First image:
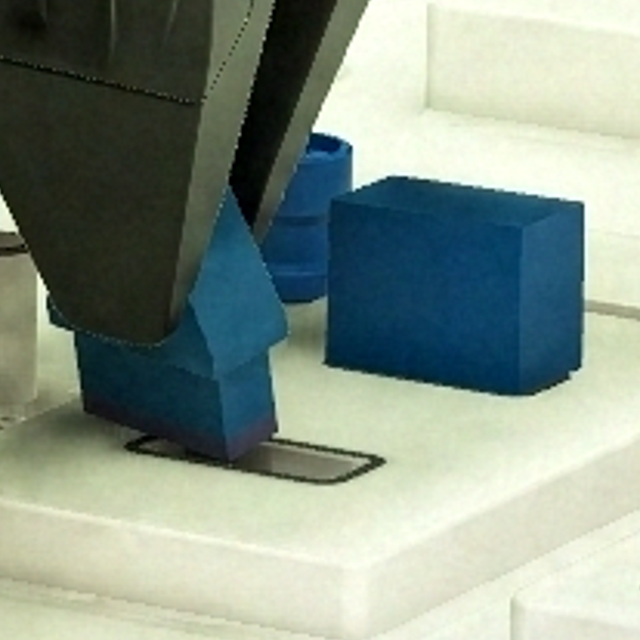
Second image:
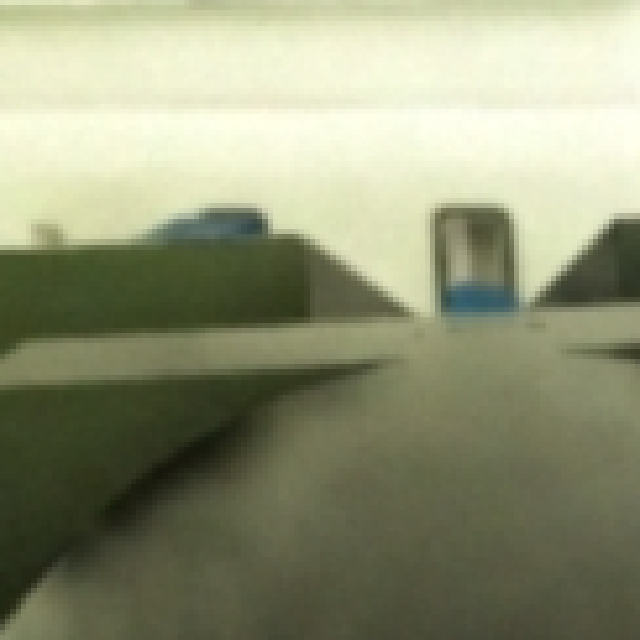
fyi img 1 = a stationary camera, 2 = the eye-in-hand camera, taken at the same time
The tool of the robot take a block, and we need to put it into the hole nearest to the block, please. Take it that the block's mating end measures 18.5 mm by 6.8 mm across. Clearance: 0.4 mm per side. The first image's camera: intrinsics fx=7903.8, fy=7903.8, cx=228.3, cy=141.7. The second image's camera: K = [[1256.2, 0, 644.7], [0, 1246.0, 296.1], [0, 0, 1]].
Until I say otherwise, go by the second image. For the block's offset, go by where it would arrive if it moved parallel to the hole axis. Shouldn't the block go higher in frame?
Yes

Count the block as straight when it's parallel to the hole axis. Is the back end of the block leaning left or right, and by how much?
Right, 14.4°

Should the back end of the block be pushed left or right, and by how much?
Left, 14.4°

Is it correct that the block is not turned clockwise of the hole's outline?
No
